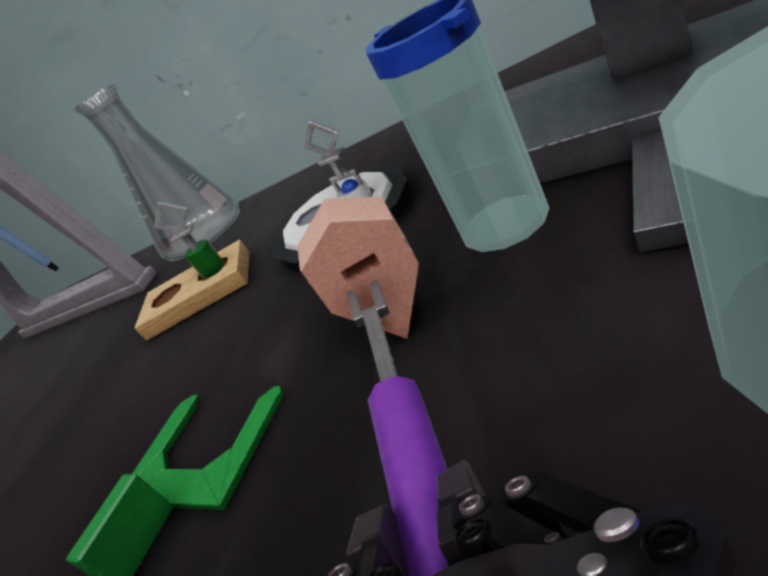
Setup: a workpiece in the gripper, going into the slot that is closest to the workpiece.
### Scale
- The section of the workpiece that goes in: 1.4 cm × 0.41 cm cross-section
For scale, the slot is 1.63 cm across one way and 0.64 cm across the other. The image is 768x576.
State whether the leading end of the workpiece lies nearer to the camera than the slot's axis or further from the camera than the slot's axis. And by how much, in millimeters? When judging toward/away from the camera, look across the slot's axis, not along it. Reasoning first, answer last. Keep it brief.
Leading end at (363, 288), slot at (360, 268)
Gap along the axis ≈ 2.9 mm
Pushed straight in, it lands at (362, 285)
Its miss has a component of 16.9 px further from the camera
Scale that way ≈ 2.05 px/mm
Offset = 16.9 / 2.05 = 8.2 mm
Answer: 8.2 mm further
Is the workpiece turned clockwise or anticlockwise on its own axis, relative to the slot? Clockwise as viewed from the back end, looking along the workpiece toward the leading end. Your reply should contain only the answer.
clockwise
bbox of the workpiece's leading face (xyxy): [346, 278, 380, 299]
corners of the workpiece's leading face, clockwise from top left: (346, 291), (376, 278), (380, 285), (350, 299)
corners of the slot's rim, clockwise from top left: (340, 272), (373, 252), (381, 264), (347, 283)
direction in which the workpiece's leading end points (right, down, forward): [-0.18, -0.50, 0.85]
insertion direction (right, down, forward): [-0.17, -0.49, 0.85]
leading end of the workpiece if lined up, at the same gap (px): (361, 271)
